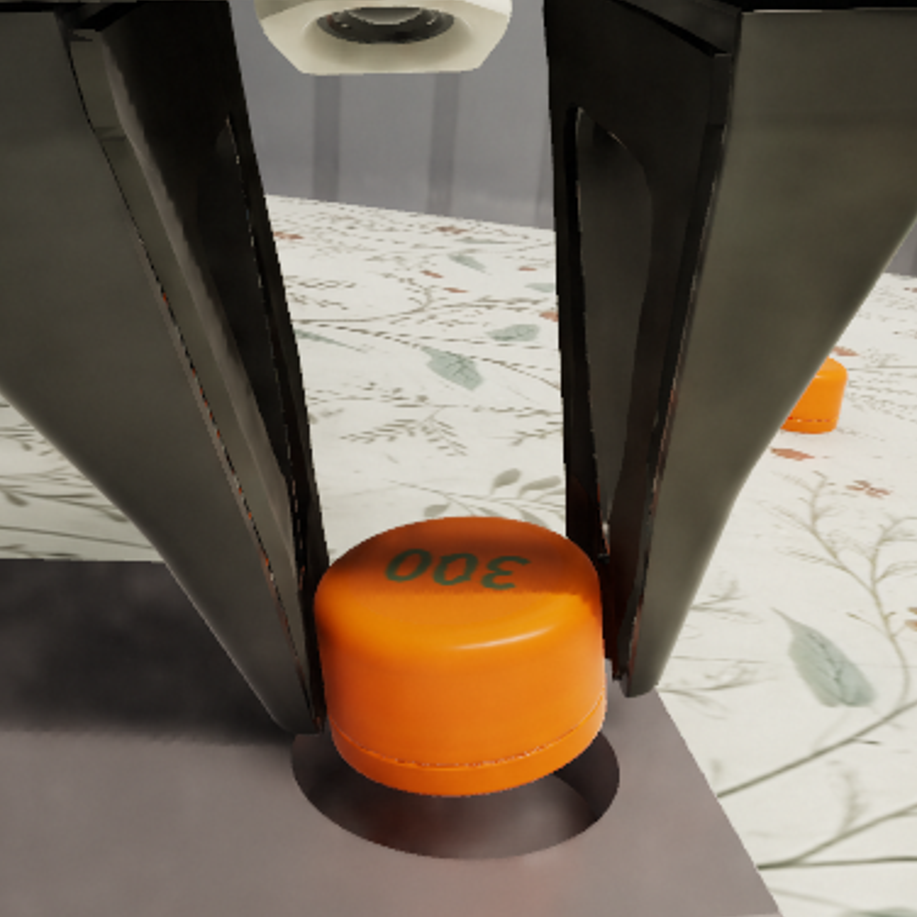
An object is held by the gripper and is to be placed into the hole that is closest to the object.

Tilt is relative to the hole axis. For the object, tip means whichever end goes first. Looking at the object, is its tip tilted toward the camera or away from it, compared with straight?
away
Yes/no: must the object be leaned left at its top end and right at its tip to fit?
no
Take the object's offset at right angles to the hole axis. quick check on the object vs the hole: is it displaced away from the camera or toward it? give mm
away from the camera, 1.9 mm
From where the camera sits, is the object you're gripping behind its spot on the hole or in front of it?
Behind
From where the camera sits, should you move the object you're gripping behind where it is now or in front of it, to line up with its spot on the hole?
In front
